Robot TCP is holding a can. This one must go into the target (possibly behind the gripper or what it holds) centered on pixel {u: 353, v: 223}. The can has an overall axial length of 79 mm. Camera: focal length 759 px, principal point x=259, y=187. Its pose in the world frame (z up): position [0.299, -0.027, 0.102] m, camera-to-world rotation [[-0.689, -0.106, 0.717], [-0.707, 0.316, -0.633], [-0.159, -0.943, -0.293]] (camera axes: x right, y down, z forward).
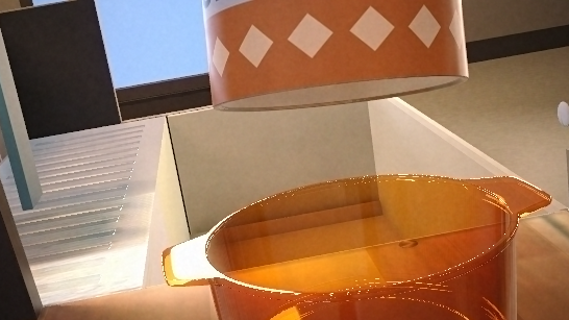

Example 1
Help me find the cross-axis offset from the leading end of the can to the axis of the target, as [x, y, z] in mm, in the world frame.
[-0.3, 1.2, 0.0]
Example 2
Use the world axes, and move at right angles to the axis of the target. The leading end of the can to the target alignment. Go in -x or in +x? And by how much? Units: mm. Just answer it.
-x, 0.3 mm
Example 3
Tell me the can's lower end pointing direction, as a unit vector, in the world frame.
[-0.16, 0.22, -0.96]
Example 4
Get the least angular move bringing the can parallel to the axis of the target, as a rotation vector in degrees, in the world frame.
[-13, -9, 0]
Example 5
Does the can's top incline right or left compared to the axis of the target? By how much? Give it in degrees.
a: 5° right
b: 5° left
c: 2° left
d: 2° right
d
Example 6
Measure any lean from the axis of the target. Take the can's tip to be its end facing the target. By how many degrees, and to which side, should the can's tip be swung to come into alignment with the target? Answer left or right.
2 degrees, right
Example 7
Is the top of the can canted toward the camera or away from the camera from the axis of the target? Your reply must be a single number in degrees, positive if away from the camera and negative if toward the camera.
16
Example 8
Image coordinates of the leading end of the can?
x=338, y=96
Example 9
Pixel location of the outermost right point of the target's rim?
x=506, y=204
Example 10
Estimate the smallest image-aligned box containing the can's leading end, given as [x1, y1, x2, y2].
[213, 76, 468, 112]
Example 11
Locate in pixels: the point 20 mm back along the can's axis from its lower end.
x=330, y=18
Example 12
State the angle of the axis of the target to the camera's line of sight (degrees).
69°
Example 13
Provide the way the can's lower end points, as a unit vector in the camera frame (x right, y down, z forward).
[0.11, 0.99, 0.03]
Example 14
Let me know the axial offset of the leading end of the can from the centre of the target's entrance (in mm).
34.9 mm
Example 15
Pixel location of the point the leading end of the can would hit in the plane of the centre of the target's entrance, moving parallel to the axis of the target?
x=355, y=222
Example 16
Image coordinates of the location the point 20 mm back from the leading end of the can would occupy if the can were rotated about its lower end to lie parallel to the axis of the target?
x=328, y=17
